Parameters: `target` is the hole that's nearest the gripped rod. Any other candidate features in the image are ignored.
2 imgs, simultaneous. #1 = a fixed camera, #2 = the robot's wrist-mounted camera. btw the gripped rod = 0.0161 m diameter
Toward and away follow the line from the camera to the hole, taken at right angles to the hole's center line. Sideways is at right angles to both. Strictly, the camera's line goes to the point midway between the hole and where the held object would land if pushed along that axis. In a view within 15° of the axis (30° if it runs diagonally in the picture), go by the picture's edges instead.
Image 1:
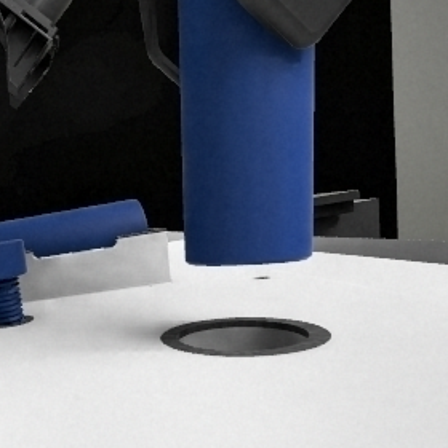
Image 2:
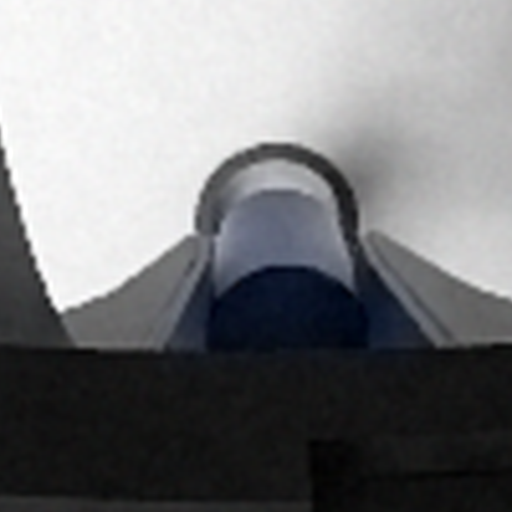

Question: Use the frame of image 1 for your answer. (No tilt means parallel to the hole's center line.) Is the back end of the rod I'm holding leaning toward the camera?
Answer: No.

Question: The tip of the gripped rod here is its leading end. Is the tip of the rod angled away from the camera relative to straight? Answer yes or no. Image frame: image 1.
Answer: no

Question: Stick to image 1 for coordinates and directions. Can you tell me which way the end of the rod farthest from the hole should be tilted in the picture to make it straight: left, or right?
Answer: Left

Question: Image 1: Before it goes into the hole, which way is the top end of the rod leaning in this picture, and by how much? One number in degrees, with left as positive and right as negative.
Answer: -3°

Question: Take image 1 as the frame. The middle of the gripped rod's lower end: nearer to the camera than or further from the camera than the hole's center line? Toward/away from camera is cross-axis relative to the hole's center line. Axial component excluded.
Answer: further

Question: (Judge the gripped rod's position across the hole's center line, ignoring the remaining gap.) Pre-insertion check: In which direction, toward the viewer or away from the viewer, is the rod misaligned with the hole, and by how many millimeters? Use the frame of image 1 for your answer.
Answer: Away from the viewer, 1.8 mm

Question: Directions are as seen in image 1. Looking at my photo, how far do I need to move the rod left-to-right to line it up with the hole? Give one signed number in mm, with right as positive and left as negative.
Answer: -1.6 mm

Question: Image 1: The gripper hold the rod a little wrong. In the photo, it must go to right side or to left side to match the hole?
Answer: Left side
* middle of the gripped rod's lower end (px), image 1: [244, 261]
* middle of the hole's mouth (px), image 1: [238, 334]
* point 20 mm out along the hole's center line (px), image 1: [227, 204]
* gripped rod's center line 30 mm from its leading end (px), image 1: [242, 54]
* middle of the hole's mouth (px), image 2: [276, 221]
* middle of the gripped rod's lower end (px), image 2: [279, 248]
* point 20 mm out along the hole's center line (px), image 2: [277, 237]
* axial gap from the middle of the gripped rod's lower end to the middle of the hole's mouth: 11.0 mm
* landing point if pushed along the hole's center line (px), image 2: [279, 239]
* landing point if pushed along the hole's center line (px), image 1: [250, 330]

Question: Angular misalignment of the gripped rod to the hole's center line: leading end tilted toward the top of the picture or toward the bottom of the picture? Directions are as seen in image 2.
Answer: up

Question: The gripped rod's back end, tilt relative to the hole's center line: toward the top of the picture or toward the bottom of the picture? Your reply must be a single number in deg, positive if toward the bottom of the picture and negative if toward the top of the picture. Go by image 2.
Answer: 5
